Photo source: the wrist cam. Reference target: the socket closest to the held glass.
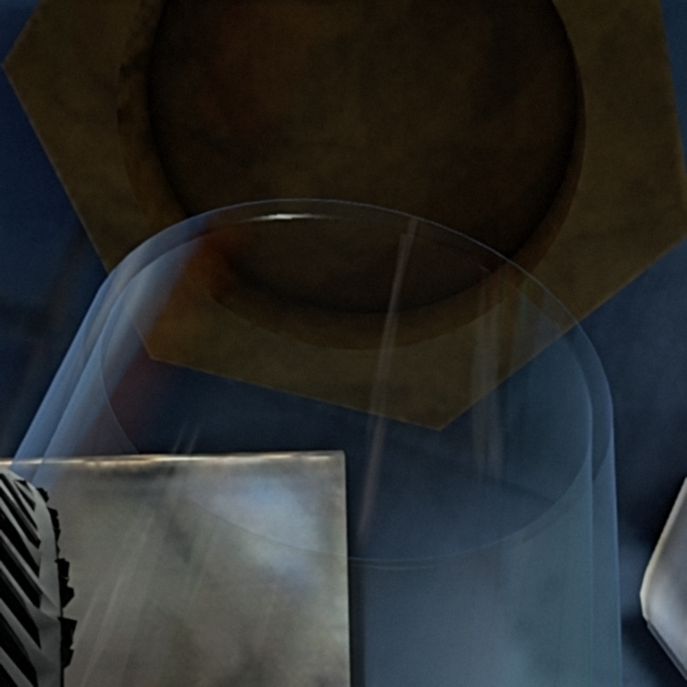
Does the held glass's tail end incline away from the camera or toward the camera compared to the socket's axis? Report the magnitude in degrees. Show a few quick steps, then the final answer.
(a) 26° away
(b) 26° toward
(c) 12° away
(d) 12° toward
If it were straight, the held glass would be seen about 37° from end-on
It's seen about 49° from end-on
Its tail end leans 49 - 37 = 12° away from the camera, so its leading end points toward the camera
Final answer: c
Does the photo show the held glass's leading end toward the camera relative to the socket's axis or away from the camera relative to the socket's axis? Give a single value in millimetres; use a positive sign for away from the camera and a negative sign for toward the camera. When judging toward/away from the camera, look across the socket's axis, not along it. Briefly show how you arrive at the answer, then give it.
Leading end at (338, 420), socket at (342, 148)
Gap along the axis ≈ 39.1 mm
Pushed straight in, it lands at (372, 295)
Its miss has a component of 127.4 px away from the camera
Scale that way ≈ 5.32 px/mm
Offset = 127.4 / 5.32 = 23.9 mm
Final answer: 23.9
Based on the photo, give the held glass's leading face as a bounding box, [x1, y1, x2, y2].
[85, 197, 610, 566]
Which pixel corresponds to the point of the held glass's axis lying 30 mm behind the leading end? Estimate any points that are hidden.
(293, 614)
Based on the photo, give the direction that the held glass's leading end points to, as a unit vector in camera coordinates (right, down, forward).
[0.17, -0.68, 0.72]
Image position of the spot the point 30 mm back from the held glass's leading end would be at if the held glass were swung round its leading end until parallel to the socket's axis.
(294, 578)
